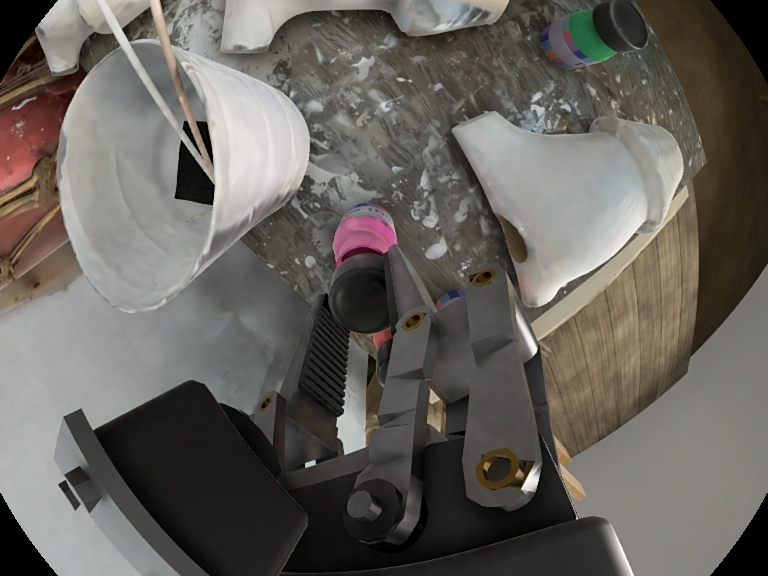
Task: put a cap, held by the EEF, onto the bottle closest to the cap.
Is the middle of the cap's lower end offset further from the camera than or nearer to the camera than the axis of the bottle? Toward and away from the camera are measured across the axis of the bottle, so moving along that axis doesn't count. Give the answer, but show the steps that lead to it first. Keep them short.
Leading end at (367, 286), bottle at (362, 271)
Gap along the axis ≈ 3.6 mm
Pushed straight on, it lands at (367, 283)
Its miss has a component of 11.7 px further from the camera
Scale that way ≈ 1.8 px/mm
Offset = 11.7 / 1.8 = 6.5 mm
Answer: further
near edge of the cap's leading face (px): (369, 252)
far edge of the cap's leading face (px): (365, 316)
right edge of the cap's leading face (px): (402, 288)
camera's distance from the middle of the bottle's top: 15.0 cm
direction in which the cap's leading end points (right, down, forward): [-0.04, -0.46, 0.89]
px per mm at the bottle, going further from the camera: 1.8
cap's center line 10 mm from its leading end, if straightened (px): (366, 295)
